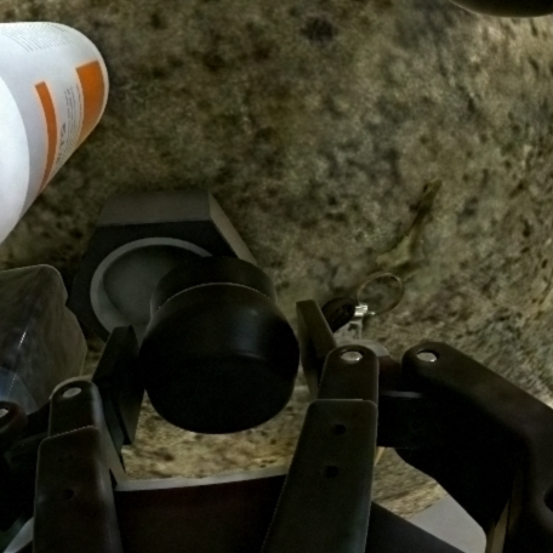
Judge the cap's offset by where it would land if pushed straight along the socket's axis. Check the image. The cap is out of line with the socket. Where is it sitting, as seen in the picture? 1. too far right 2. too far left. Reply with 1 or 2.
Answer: 1

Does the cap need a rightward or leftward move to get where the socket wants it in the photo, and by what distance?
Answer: Leftward, 20 mm

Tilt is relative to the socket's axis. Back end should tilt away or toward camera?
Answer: toward

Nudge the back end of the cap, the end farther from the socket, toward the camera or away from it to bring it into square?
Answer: Toward the camera
